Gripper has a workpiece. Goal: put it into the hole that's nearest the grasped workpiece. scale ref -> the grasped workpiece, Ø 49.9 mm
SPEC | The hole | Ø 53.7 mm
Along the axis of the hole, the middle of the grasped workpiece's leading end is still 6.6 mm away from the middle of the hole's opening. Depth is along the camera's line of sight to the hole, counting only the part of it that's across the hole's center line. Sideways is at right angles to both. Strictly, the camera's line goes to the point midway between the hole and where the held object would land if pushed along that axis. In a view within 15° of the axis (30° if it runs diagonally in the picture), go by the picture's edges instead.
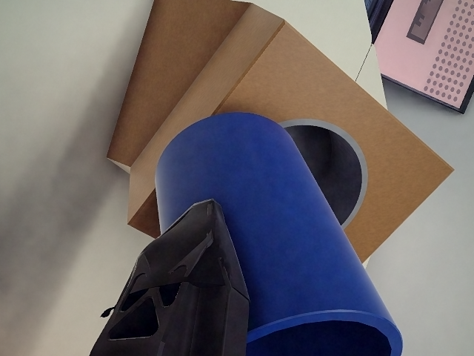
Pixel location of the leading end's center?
(228, 175)

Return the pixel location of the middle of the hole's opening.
(294, 192)

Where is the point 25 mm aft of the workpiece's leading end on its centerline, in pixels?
(244, 226)

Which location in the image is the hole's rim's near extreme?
(267, 134)

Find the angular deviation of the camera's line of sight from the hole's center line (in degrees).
34

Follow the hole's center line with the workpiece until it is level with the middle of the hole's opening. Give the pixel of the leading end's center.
(225, 167)

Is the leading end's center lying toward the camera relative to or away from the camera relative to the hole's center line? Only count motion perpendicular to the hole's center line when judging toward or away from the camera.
Toward

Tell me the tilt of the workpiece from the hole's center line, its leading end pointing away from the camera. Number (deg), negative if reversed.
-11

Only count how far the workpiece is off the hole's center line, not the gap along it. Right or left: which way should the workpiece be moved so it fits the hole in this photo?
right

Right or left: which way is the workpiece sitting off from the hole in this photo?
left

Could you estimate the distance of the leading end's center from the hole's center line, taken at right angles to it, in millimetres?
29.2
